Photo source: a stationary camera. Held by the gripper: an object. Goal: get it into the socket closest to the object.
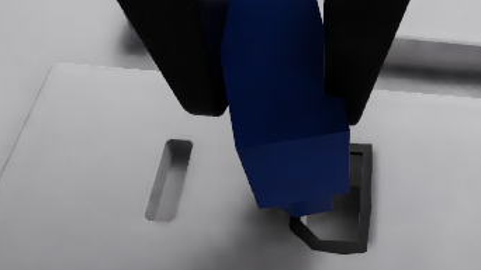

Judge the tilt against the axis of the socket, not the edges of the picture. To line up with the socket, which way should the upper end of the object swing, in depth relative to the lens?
Away from the lens
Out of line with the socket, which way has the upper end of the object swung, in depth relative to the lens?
Toward the lens
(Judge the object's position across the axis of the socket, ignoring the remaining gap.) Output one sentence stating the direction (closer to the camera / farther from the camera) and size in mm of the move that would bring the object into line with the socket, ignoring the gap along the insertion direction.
Move it 1.0 mm closer to the camera.
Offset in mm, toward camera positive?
-1.0 mm
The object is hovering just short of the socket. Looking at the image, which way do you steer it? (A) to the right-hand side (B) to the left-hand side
A
